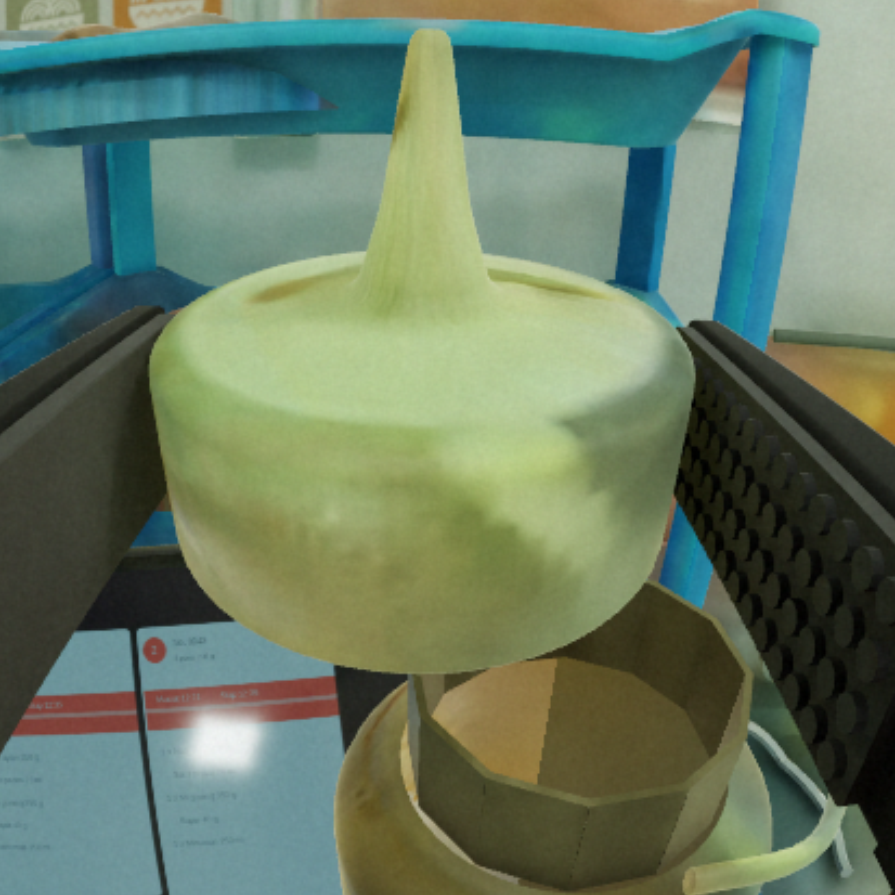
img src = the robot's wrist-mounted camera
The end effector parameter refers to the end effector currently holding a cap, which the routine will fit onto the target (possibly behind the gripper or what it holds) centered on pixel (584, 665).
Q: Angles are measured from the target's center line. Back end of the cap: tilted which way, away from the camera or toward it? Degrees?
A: Toward the camera, 3°

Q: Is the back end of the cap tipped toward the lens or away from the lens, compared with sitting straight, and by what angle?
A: Toward the lens, 3°

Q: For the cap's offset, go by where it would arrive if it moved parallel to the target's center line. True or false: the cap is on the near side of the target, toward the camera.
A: True

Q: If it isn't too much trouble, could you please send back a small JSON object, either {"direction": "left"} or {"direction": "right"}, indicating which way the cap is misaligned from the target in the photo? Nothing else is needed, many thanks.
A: {"direction": "left"}

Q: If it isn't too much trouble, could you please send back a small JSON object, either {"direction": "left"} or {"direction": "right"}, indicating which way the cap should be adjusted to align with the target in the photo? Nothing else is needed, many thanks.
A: {"direction": "right"}
